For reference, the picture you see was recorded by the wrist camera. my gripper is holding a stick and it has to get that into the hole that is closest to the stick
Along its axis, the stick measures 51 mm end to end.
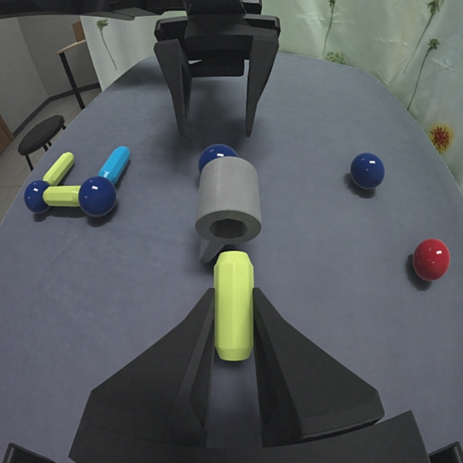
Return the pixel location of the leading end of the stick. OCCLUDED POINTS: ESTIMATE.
(233, 254)

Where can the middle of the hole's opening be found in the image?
(228, 229)

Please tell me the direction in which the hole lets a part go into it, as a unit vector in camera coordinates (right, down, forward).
[0.00, -0.86, 0.51]

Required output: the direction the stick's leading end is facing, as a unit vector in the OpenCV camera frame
[-0.01, -0.95, 0.32]

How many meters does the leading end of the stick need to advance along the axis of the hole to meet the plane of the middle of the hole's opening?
0.012 m

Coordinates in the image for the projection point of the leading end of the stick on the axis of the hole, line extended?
(228, 250)

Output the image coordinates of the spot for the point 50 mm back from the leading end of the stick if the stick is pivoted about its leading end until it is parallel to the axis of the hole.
(233, 357)

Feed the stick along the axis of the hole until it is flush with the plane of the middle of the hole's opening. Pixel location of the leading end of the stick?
(233, 233)

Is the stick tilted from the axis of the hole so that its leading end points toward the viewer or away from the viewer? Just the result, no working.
Toward

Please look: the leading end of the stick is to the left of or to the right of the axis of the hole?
Right

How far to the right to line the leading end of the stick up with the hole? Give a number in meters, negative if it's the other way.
-0.003

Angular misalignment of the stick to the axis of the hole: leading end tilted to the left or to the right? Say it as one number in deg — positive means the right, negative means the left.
-1

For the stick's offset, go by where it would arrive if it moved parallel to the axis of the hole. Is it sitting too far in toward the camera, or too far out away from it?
Too far out away from it

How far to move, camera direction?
4 mm toward the camera.
